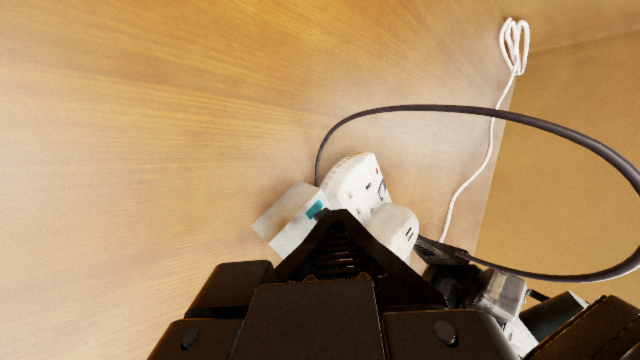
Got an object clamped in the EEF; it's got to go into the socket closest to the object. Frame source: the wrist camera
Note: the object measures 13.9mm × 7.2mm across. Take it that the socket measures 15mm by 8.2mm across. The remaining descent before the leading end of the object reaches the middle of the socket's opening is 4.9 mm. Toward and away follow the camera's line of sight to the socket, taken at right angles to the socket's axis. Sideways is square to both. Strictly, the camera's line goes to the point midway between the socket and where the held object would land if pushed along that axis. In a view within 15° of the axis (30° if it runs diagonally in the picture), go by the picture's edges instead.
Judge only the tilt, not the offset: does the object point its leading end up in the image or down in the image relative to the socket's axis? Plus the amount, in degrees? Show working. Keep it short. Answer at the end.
Leading end at (320, 213)
10 mm back along its center line: (328, 219)
If it were straight, that would be at (329, 217)
The difference has a component of 1.4 px down in the image
At about 1.46 px/mm, that's 1.4 / 1.46 = 1.0 mm
Its rear end leans asin(1.0 / 10) = 6° that way, so its leading end points up in the image
Final answer: up, 6°
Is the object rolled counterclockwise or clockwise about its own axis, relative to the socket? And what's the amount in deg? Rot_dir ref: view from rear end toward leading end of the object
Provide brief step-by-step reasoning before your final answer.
Across its leading end, its midline runs from (313, 217) to (326, 209)
Matched to the socket, that would run from (314, 219) to (326, 207)
So it's rolled about 16° clockwise
Final answer: clockwise, 16°
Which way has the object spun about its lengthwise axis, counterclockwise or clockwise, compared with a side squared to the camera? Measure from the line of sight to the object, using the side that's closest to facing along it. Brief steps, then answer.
Across its leading end, its midline runs from (313, 217) to (326, 209)
Square to the camera, that would run from (315, 220) to (324, 206)
So it's rolled about 32° clockwise
Final answer: clockwise
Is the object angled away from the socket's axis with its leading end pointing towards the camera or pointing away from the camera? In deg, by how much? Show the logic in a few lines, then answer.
If it were straight, the object would be seen about 44° from end-on
It's seen about 44° from end-on
Its rear end leans 44 - 44 = 0°
Final answer: 0°
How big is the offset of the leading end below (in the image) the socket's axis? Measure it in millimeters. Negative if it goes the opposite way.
0.6
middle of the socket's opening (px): (314, 209)
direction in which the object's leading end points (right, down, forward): [-0.58, -0.27, 0.77]
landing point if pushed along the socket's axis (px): (316, 211)
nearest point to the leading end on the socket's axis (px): (318, 211)
